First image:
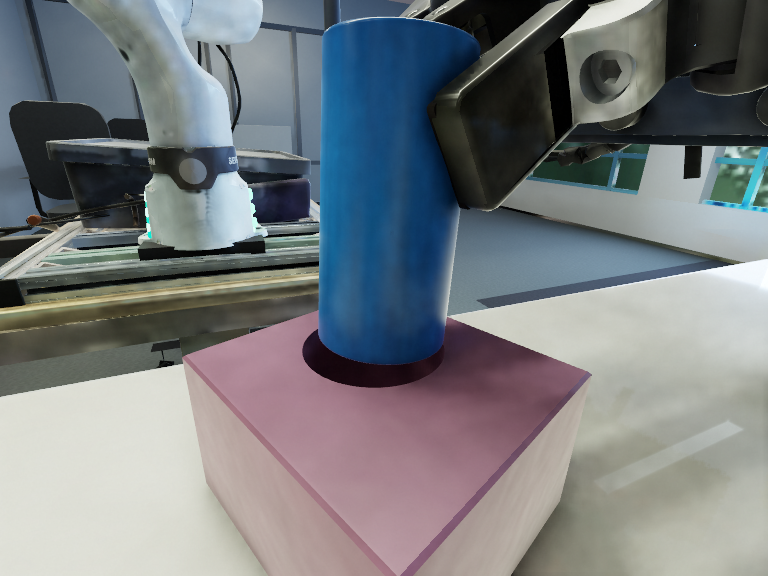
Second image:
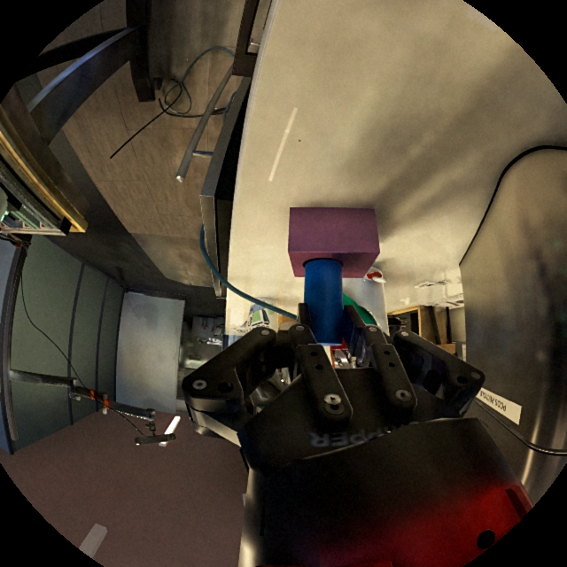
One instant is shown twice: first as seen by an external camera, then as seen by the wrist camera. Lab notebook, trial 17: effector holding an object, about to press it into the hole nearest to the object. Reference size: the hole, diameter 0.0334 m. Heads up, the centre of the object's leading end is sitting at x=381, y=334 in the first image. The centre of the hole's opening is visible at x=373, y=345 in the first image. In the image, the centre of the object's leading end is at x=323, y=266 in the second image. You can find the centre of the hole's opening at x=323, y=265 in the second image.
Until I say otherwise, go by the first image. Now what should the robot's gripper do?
Tilt the object's back end 3° left and 3° toward the camera, pivoting on its leading end. Move the object 1.7 mm left and 1.4 mm toward the camera. Then push it straight in.
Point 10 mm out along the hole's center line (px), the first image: x=374, y=306
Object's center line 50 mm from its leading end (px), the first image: x=396, y=105
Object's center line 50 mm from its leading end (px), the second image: x=322, y=330
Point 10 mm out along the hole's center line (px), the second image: x=323, y=277
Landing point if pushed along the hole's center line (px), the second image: x=323, y=264
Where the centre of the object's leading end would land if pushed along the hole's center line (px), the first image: x=380, y=342
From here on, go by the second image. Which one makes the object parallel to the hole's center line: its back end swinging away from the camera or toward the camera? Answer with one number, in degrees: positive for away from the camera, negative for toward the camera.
+4
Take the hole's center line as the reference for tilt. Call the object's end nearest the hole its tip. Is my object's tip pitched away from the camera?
Yes.
